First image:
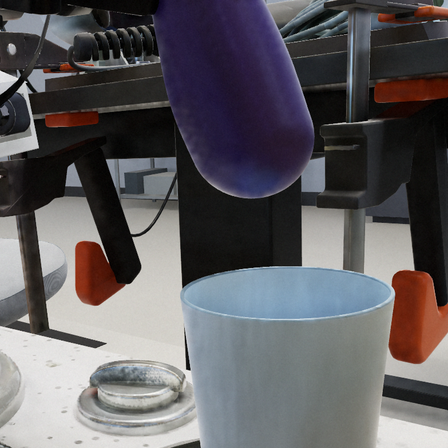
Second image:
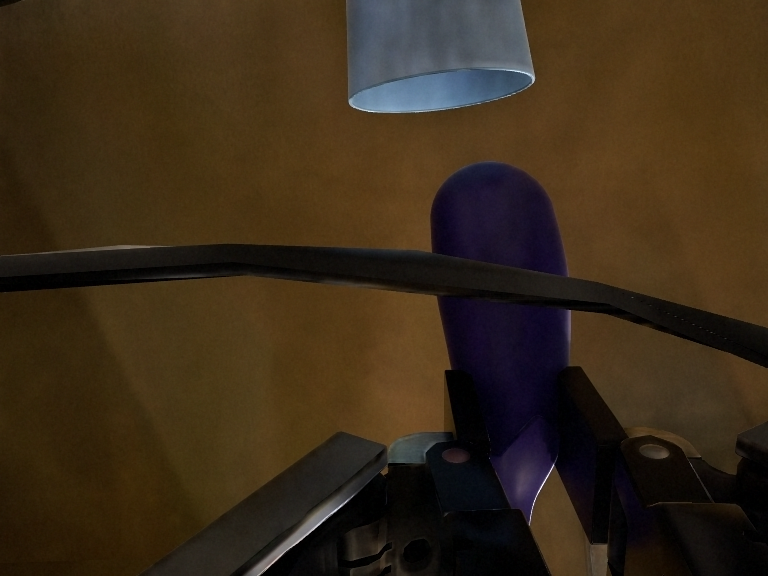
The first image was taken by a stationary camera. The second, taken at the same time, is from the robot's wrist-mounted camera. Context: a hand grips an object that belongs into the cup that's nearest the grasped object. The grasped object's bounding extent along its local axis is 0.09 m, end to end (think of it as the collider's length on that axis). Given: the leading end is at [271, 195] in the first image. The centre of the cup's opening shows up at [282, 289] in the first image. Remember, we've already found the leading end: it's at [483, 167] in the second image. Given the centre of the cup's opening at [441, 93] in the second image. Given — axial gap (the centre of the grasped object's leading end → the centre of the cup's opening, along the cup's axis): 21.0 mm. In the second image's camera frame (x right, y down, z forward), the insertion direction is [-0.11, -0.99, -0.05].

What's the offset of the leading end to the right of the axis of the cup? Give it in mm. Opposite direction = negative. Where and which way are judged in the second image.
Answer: 8.8
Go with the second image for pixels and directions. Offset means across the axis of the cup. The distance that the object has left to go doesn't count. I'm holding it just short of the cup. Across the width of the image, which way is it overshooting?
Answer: To the right.
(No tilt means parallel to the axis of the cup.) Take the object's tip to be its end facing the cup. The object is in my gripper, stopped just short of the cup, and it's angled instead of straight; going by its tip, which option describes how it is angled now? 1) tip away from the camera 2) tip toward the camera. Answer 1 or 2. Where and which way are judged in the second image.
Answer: 1
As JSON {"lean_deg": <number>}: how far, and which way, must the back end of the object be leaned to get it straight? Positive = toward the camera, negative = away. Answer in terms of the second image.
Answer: {"lean_deg": -21}
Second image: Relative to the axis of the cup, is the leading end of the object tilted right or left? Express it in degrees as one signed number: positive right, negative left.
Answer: -1
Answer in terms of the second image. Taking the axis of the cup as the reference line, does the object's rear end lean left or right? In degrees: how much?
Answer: 1° right
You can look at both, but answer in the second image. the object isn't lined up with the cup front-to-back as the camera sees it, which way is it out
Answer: forward, toward the camera
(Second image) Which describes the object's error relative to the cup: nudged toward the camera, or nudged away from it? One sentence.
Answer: It's nudged toward the camera.
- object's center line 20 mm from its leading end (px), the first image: [246, 119]
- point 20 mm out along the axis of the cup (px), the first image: [281, 205]
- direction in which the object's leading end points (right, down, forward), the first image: [0.30, 0.95, -0.05]
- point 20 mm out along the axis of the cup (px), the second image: [448, 170]
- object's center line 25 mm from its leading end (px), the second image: [495, 260]
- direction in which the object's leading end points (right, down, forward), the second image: [-0.08, -0.95, 0.30]
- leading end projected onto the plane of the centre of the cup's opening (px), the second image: [475, 82]
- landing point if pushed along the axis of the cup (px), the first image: [272, 277]
